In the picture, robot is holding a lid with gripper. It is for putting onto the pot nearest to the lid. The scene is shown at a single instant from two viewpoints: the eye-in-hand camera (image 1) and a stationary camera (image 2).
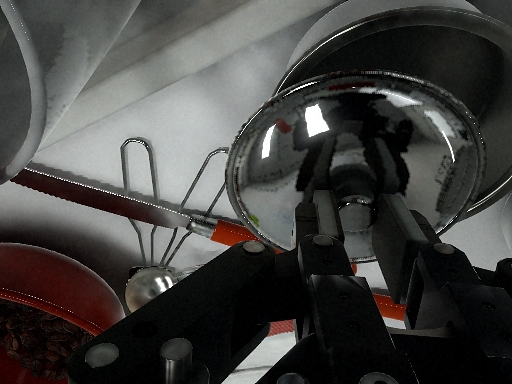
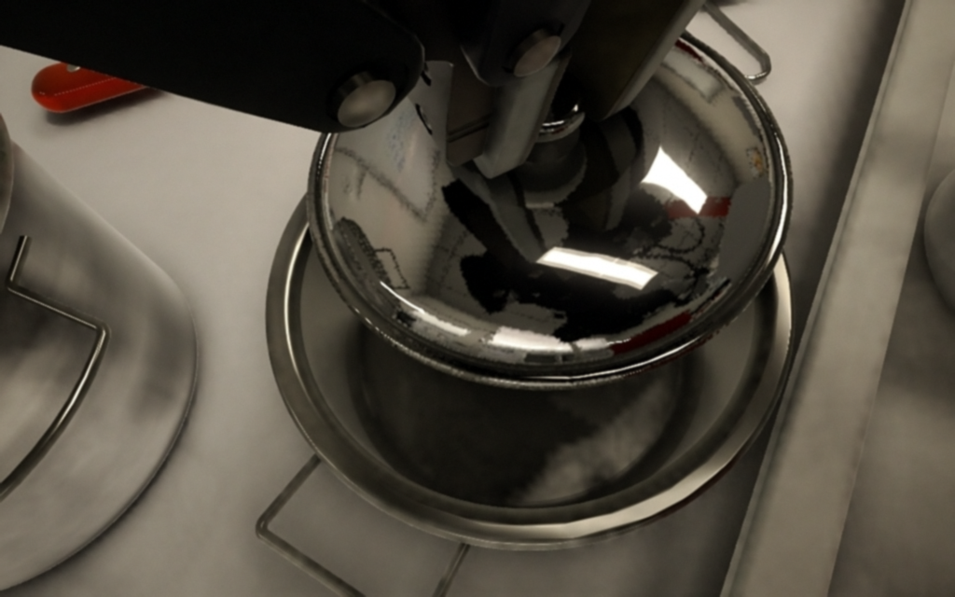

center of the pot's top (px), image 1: [400, 146]
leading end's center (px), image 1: [350, 181]
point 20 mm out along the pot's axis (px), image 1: [408, 184]
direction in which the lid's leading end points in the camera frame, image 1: [0.06, -0.69, 0.72]
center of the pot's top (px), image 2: [519, 264]
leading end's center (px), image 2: [539, 166]
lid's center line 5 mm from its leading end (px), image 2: [539, 149]
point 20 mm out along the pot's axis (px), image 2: [519, 200]
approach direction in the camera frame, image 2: [0.07, 0.46, 0.88]
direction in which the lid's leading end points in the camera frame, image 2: [0.09, 0.45, 0.89]
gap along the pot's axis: 2.6 mm
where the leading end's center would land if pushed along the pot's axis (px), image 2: [538, 174]
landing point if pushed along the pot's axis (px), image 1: [350, 176]
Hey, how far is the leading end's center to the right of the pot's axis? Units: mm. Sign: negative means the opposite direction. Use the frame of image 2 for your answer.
3.5
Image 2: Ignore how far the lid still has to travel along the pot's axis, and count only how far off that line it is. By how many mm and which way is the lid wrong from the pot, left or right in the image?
3.5 mm right
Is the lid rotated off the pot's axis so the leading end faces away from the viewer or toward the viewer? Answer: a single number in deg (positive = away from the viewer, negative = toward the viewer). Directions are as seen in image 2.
1
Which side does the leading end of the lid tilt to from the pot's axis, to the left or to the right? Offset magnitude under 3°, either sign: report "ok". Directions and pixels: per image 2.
ok
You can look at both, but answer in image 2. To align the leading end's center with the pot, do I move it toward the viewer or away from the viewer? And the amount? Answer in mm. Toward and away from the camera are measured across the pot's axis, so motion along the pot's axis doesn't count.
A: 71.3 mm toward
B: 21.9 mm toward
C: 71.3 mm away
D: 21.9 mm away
B
